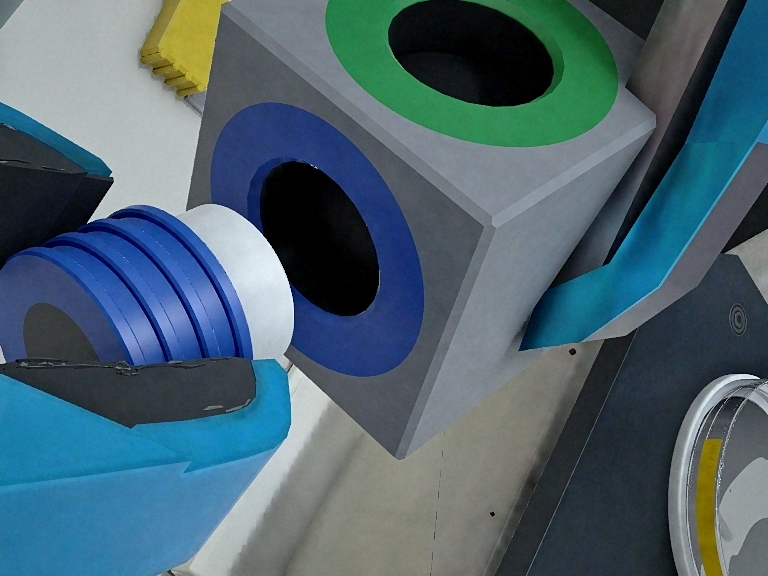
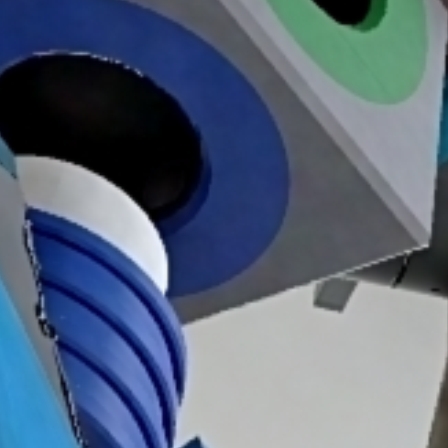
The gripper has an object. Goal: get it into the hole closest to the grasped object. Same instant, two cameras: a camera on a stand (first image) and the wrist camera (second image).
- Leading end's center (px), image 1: (237, 283)
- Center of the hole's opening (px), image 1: (311, 243)
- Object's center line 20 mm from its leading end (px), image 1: (153, 324)
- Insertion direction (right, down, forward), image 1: [0.67, -0.42, 0.61]
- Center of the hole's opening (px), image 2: (86, 151)
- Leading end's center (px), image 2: (50, 247)
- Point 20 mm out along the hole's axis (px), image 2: (50, 254)
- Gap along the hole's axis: 19.0 mm
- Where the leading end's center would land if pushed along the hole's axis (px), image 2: (85, 148)
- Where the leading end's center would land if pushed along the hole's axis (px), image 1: (309, 241)
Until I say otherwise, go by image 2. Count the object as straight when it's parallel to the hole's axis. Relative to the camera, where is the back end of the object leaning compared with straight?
Toward the camera
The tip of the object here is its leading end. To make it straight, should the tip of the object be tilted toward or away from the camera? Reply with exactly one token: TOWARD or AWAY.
TOWARD
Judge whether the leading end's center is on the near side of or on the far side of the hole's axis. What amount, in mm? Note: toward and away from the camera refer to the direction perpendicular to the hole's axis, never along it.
0.3 mm to the near side
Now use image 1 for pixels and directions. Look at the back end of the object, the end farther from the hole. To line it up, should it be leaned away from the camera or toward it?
Away
